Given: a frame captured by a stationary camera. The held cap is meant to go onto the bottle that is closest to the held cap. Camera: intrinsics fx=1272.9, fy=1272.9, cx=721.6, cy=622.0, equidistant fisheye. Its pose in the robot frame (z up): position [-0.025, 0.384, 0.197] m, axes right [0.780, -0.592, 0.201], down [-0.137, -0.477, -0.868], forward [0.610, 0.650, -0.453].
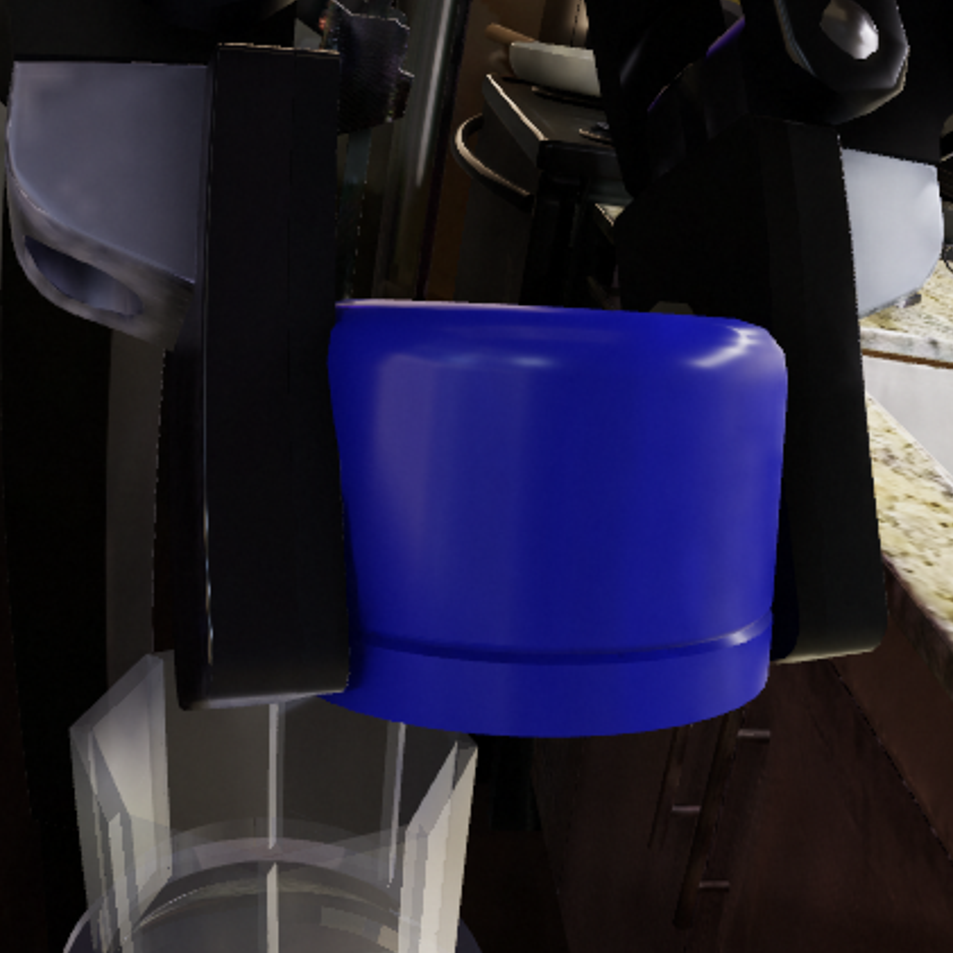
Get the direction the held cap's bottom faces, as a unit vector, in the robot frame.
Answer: [-0.05, -0.26, -0.96]
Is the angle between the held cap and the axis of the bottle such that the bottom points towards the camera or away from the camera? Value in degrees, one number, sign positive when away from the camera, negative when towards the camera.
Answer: -15
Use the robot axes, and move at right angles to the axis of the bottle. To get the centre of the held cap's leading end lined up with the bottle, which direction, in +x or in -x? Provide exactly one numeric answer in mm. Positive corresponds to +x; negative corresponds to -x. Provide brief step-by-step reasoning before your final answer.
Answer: Move right ≈ -15.8 mm, along [0.89, -0.46, 0.00]
Move away from the camera ≈ -4.9 mm, along [0.46, 0.89, 0.00]
x: -15.8 × 0.89 + -4.9 × 0.46 = -16.3 mm
=> -16.3
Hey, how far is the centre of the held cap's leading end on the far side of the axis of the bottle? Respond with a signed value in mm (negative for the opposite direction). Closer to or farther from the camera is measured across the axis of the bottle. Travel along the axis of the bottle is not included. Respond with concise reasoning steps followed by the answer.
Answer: Bottom at x=525, y=656, bottle at x=272, y=737
Gap along the axis ≈ 4.8 mm
Pushed straight on, it lands at x=516, y=717
Its miss has a component of 42.6 px away from the camera
Scale that way ≈ 8.64 px/mm
Offset = 42.6 / 8.64 = 4.9 mm
=> 4.9
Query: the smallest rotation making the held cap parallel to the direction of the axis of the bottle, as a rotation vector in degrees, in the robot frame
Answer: [15, -3, 0]
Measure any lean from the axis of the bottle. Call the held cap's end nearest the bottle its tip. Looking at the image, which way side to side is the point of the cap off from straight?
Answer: Right
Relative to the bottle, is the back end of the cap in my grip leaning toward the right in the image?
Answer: No
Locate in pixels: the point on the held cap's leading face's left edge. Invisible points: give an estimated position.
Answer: x=283, y=651
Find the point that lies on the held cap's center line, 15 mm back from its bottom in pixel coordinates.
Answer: x=535, y=425
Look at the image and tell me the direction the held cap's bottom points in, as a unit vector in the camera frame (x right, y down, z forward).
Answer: [-0.07, 0.97, 0.24]
